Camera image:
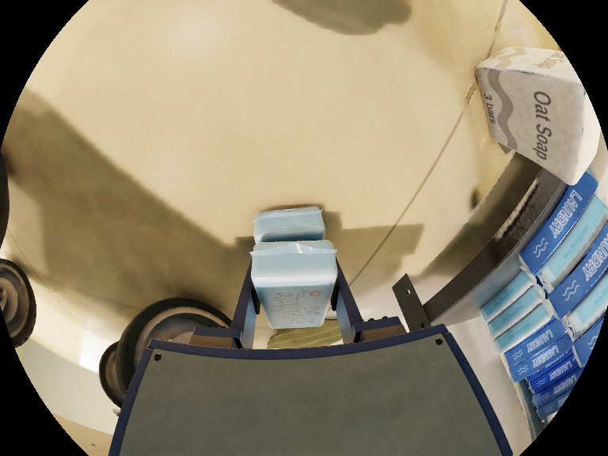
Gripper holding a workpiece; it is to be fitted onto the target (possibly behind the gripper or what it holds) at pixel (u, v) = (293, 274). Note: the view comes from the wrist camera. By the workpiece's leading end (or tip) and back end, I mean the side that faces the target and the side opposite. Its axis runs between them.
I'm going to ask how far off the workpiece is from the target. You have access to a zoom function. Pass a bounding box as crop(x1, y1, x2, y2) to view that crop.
crop(190, 200, 340, 350)
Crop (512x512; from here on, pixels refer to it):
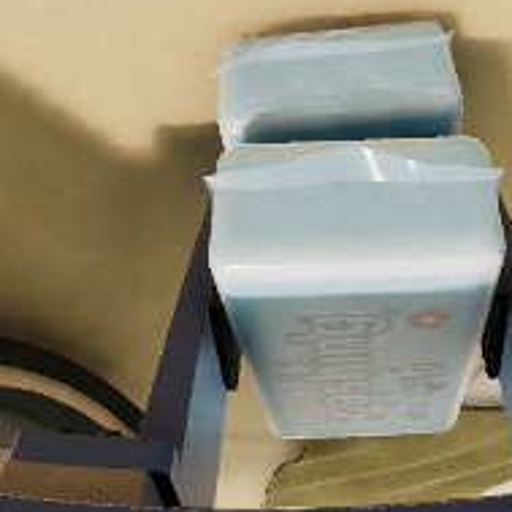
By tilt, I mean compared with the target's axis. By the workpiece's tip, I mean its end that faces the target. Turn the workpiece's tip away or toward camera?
away
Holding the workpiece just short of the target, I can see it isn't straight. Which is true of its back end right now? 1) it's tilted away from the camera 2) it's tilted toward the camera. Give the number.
1
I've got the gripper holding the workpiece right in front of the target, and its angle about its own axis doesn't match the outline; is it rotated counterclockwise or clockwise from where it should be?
It's rotated 2° clockwise from where it should be.
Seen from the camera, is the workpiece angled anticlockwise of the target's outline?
No
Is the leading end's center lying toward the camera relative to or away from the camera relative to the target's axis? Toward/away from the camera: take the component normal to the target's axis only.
Toward
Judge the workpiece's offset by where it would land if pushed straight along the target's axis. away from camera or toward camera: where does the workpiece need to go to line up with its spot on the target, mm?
away from camera, 3 mm
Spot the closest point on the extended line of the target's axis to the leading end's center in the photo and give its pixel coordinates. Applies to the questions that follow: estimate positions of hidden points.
(357,271)
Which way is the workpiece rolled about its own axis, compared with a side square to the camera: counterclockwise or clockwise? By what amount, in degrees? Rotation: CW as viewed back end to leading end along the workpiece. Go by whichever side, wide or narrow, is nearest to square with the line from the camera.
0°
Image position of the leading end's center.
(356,264)
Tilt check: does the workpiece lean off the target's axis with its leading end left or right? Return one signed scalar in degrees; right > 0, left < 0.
4
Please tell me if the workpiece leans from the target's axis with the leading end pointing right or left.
Right
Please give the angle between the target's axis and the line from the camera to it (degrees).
54°
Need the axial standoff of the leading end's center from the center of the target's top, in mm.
6 mm
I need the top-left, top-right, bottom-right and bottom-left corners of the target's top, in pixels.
(222,127), (460,101), (443,332), (283,352)
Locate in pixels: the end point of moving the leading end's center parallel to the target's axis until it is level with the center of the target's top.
(353,245)
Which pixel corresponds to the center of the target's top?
(354,252)
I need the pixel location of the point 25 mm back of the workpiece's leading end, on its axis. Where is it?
(361,361)
